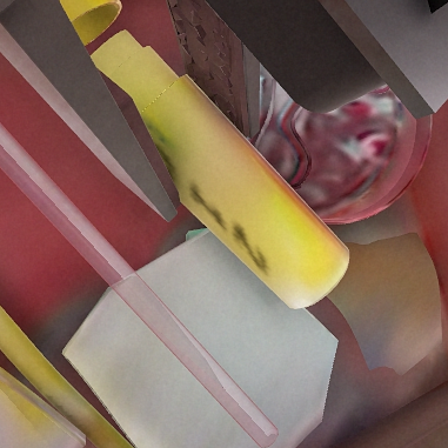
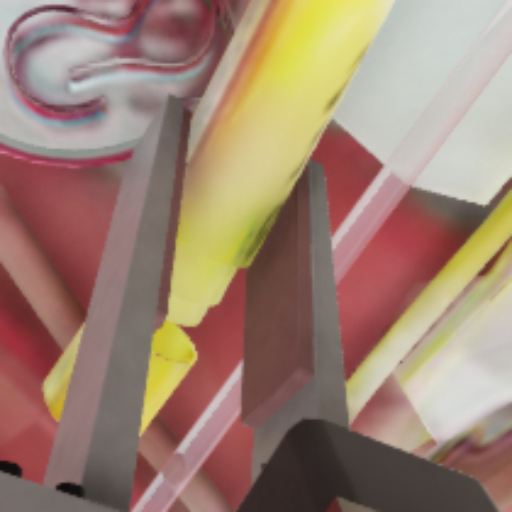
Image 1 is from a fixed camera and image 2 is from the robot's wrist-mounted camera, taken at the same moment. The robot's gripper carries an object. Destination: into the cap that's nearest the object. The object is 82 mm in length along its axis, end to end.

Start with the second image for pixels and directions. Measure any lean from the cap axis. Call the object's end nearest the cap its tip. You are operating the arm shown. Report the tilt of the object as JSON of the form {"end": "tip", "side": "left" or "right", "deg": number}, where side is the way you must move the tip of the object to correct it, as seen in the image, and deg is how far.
{"end": "tip", "side": "left", "deg": 7}
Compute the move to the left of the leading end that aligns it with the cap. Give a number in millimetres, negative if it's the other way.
-0.5
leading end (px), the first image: (100, 54)
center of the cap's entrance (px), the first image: (80, 32)
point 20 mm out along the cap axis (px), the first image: (135, 102)
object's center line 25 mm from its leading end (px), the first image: (176, 132)
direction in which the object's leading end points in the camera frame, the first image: [-0.65, -0.69, -0.32]
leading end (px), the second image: (164, 303)
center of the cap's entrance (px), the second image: (149, 327)
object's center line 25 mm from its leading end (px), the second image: (217, 200)
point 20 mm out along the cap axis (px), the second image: (202, 254)
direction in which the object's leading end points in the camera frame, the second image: [-0.43, 0.86, 0.29]
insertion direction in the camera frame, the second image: [-0.54, 0.79, 0.29]
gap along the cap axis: 6.5 mm
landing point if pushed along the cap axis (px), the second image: (147, 326)
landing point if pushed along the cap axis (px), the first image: (82, 31)
